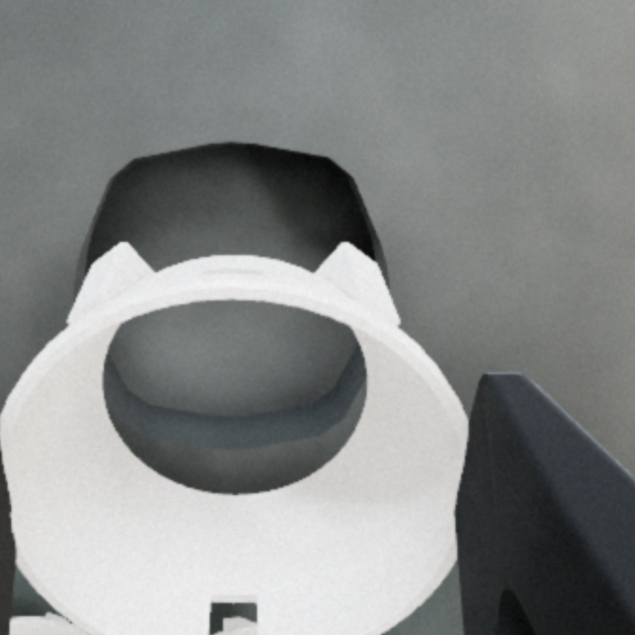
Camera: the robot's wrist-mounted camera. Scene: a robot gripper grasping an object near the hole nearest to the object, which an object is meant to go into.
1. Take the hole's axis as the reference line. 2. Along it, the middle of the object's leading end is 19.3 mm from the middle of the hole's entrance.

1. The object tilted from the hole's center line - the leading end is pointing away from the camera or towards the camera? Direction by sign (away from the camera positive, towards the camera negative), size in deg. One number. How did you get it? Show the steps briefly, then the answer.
Leading end at [234, 389]
10 mm back along its center line: [233, 450]
If it were straight, that would be at [236, 430]
The difference has a component of 21.0 px away from the camera
At about 10.78 px/mm, that's 21.0 / 10.78 = 1.9 mm
Its rear end leans asin(1.9 / 10) = 11° that way, so its leading end points towards the camera
=> -11

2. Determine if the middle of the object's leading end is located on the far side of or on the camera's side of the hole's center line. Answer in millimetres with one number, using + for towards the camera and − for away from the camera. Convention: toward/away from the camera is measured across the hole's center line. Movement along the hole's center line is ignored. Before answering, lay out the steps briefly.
Leading end at [234, 389], hole at [231, 304]
Gap along the axis ≈ 19.3 mm
Pushed straight in, it lands at [232, 330]
Its miss has a component of 26.3 px away from the camera
Scale that way ≈ 8.59 px/mm
Offset = 26.3 / 8.59 = 3.1 mm
=> -3.1
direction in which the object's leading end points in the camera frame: [0.02, -0.52, 0.85]
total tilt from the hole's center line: 11 degrees
